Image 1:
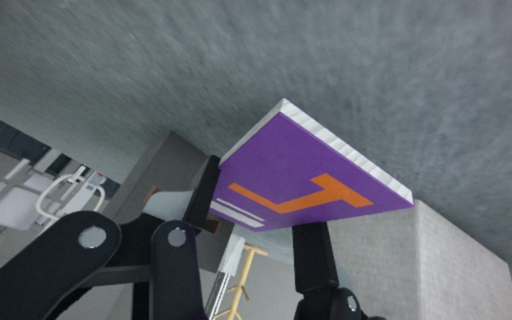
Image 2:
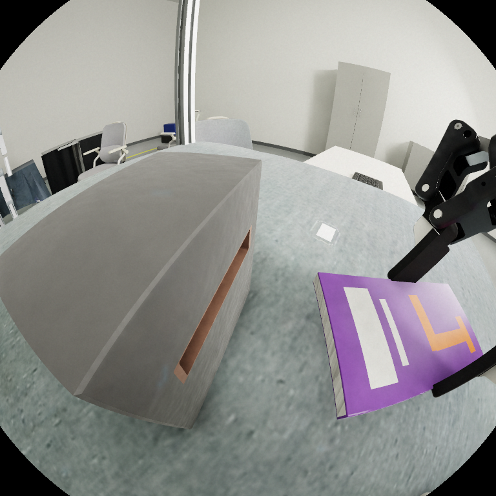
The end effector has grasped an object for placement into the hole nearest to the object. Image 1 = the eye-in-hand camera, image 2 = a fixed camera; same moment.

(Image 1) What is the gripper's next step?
Swing the object's back end 10 degrees down in the image and 13 degrees away from the camera, pivoting on its leading end. Move the object 2.8 mm down in the image and 7.1 mm toward the camera. Then push it straight in.
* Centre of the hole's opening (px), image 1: x=187, y=212
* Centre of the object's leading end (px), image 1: x=223, y=212
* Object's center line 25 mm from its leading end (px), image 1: x=237, y=206
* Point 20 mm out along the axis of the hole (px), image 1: x=198, y=214
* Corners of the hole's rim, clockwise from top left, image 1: x=156, y=187, x=219, y=221, x=214, y=234, x=147, y=202
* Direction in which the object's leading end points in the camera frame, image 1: [-0.51, 0.36, 0.78]
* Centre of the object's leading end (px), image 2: x=329, y=337
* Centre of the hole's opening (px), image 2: x=223, y=290
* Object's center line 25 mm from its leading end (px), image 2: x=378, y=335
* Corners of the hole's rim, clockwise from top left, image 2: x=250, y=228, x=248, y=249, x=187, y=375, x=178, y=363
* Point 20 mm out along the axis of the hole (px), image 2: x=274, y=304
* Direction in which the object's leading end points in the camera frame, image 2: [-0.99, -0.13, -0.08]
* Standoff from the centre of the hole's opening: 43.4 mm
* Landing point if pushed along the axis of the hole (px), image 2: x=218, y=309
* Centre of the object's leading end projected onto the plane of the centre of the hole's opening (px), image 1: x=195, y=210
